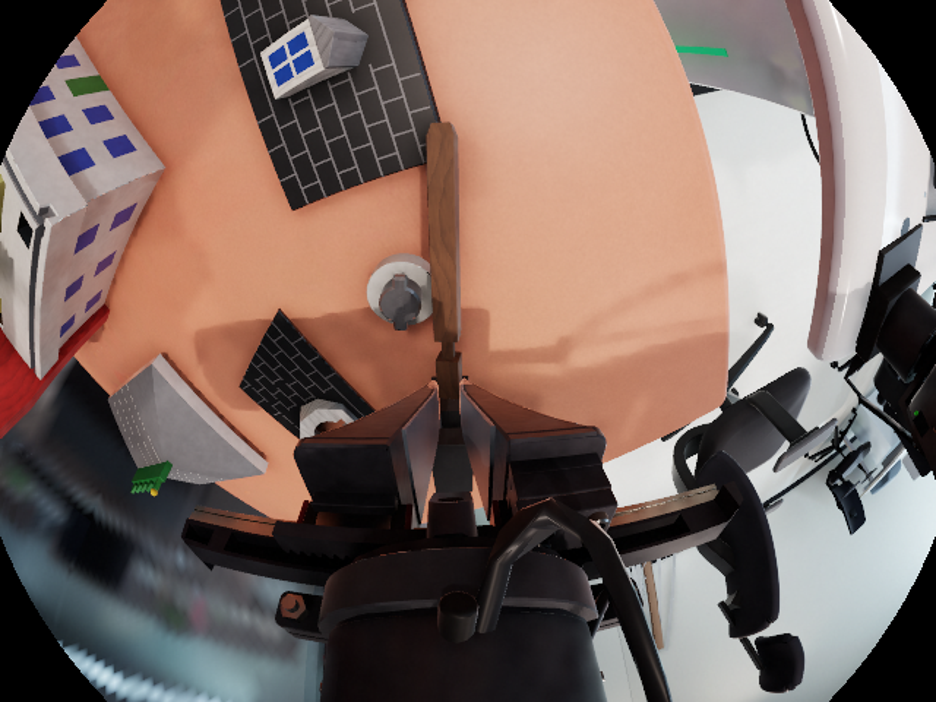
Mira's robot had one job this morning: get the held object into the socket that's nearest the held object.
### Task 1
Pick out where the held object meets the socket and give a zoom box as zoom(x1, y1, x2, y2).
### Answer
zoom(370, 310, 530, 470)
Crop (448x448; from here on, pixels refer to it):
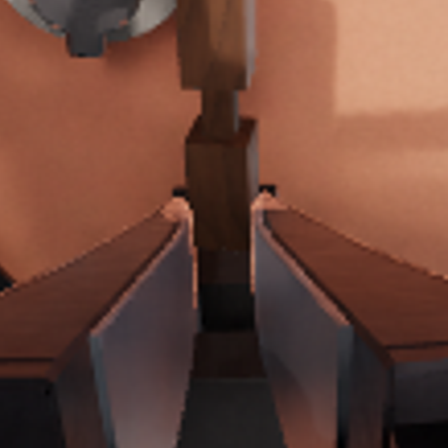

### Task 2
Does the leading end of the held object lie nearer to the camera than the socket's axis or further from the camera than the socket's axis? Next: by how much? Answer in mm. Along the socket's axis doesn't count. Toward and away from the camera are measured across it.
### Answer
3.4 mm further

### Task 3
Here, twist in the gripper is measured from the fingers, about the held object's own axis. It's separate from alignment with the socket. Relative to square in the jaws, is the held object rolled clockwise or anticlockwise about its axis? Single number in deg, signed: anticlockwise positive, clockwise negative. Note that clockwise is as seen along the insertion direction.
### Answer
-11

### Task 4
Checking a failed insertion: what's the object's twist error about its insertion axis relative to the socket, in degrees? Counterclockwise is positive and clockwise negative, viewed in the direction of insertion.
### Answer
-10°

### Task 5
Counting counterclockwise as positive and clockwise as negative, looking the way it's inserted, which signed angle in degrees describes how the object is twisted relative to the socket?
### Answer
-10°

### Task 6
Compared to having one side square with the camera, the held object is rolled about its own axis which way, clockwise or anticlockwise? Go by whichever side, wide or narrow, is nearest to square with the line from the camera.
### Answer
Clockwise

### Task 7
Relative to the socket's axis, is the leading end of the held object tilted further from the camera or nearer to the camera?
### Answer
Nearer

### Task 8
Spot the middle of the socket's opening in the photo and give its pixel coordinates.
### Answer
(229, 307)

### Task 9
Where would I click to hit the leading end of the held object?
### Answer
(225, 233)

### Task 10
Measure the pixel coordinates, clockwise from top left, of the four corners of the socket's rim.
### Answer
(198, 284), (259, 282), (262, 330), (197, 332)

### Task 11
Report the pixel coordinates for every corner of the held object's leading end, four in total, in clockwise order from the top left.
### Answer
(202, 214), (260, 218), (250, 253), (189, 248)

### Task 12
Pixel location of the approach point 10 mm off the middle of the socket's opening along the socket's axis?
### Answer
(227, 268)

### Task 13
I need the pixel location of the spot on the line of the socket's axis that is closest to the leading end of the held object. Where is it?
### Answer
(226, 248)

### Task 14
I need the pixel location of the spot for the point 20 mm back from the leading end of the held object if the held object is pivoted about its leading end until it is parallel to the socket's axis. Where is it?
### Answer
(220, 140)

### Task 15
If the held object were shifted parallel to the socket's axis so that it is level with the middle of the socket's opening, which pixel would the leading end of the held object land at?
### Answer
(229, 292)

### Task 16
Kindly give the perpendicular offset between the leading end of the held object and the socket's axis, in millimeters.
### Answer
3.4
